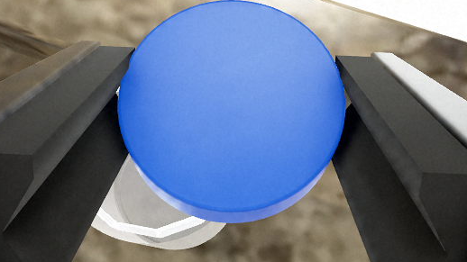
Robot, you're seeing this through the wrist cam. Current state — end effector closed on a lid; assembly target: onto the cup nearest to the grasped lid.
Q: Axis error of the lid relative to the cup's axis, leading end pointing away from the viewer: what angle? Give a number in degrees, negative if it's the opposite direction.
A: -4
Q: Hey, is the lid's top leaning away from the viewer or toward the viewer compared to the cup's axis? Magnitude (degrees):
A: away, 4°
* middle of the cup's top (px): (151, 147)
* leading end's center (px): (231, 119)
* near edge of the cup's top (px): (176, 230)
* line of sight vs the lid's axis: 21°
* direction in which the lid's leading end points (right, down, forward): [0.01, 0.25, 0.97]
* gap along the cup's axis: 7.1 mm
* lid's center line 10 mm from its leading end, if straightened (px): (230, 104)
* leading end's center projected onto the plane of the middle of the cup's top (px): (231, 127)
